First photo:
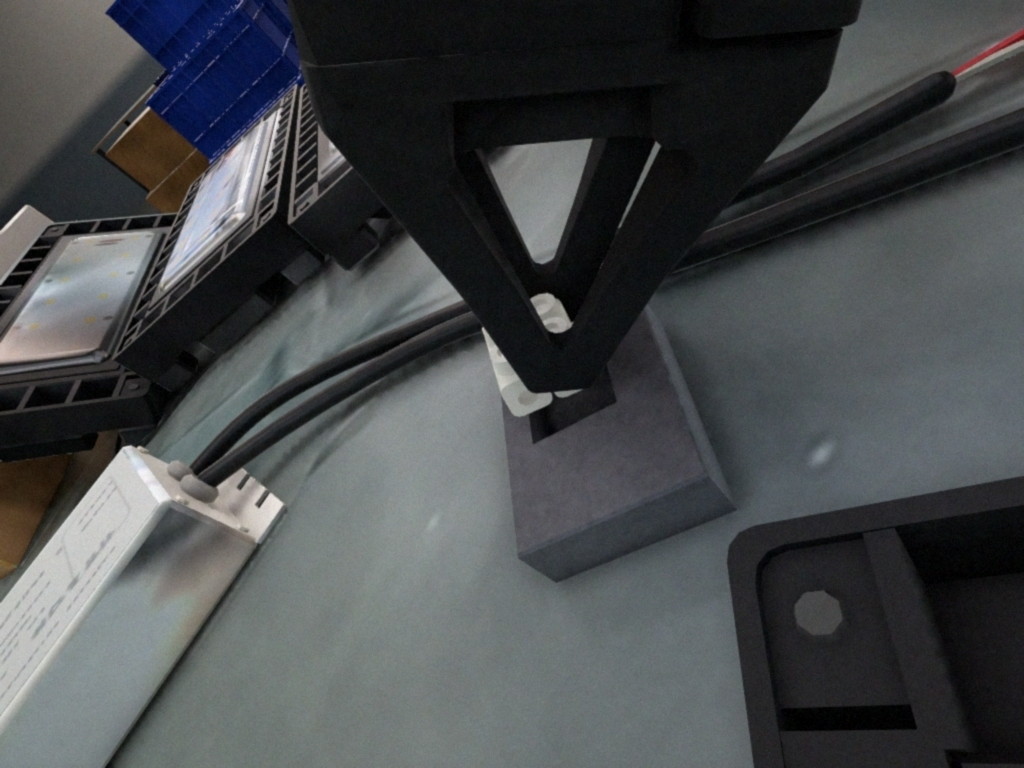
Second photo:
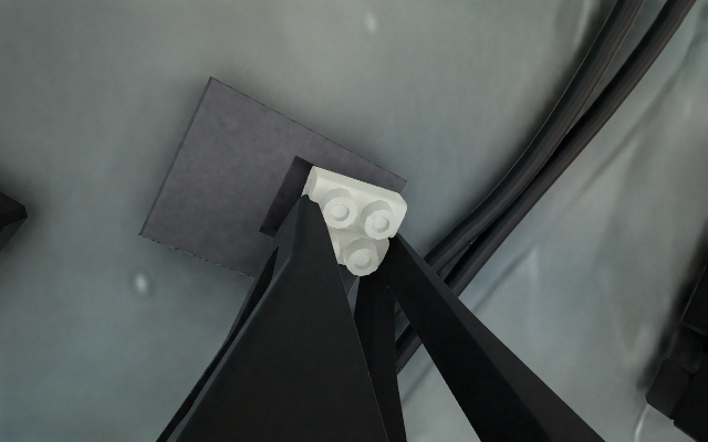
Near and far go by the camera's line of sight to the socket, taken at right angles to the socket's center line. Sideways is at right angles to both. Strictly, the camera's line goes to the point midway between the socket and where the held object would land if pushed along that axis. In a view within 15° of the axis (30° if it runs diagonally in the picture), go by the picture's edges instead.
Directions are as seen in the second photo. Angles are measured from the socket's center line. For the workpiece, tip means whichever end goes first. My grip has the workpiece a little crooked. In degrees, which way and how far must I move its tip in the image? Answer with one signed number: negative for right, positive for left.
3.3°

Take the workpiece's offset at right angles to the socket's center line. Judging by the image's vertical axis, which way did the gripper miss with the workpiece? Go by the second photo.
Up

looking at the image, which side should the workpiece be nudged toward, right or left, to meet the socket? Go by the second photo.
left

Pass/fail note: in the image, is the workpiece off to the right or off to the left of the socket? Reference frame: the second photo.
Off to the right

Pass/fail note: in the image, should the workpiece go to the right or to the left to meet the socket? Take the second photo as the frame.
To the left

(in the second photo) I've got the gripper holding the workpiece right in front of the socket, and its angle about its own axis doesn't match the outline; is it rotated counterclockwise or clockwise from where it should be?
It's rotated 8.3° counterclockwise from where it should be.

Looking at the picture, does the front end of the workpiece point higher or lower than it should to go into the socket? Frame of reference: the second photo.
higher
